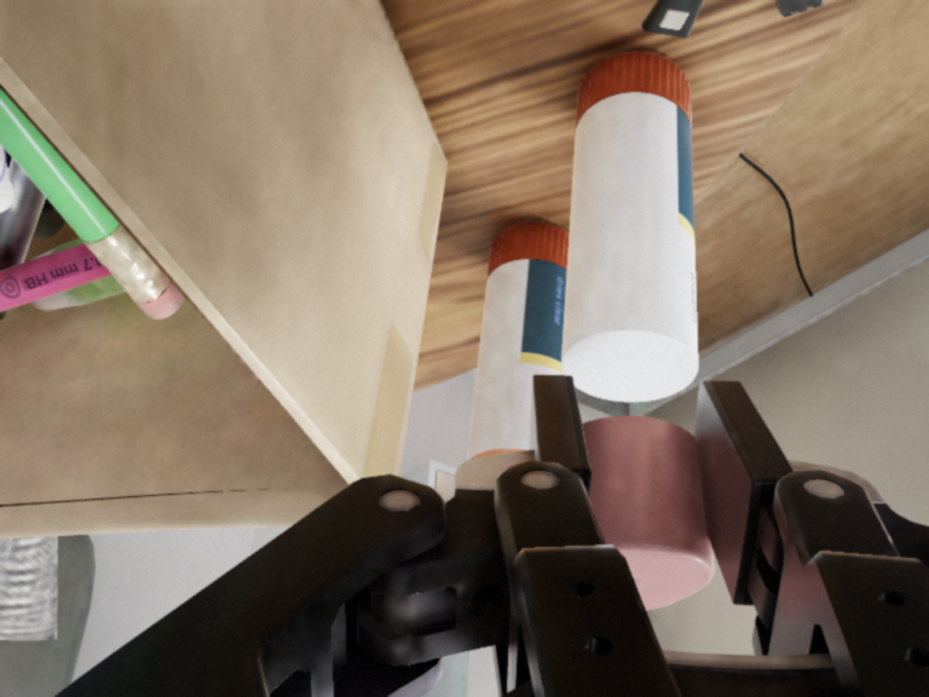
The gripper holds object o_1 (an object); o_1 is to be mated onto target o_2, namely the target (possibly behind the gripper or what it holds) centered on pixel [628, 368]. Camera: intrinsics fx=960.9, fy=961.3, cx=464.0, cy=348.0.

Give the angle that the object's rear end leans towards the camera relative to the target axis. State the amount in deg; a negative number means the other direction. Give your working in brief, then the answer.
If it were straight, the object would be seen about 63° from end-on
It's seen about 59° from end-on
Its rear end leans 63 - 59 = 4° closer to the camera, so its leading end points farther from the camera
=> 4
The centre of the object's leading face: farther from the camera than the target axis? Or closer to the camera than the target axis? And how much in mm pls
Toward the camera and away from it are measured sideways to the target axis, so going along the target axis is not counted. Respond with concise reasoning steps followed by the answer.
Leading end at (625, 456), target at (628, 368)
Gap along the axis ≈ 20.9 mm
Pushed straight on, it lands at (627, 360)
Its miss has a component of 7.5 px closer to the camera
Scale that way ≈ 2.72 px/mm
Offset = 7.5 / 2.72 = 2.8 mm
=> closer, 2.8 mm
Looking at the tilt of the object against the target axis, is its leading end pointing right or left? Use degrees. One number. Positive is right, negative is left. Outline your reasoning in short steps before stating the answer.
Leading end at (625, 456)
20 mm back along its center line: (629, 556)
If it were straight, that would be at (624, 560)
The difference has a component of 5.4 px right
At about 5.89 px/mm, that's 5.4 / 5.89 = 0.9 mm
Its rear end leans asin(0.9 / 20) = 3° that way, so its leading end points left
=> -3
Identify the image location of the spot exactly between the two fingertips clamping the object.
(630, 426)
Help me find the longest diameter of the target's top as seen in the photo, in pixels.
137 px
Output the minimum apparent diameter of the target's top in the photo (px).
72 px
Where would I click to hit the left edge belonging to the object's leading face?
(550, 456)
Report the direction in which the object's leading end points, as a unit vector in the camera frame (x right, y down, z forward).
[0.07, -0.79, 0.61]
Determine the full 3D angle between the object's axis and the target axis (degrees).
5 degrees
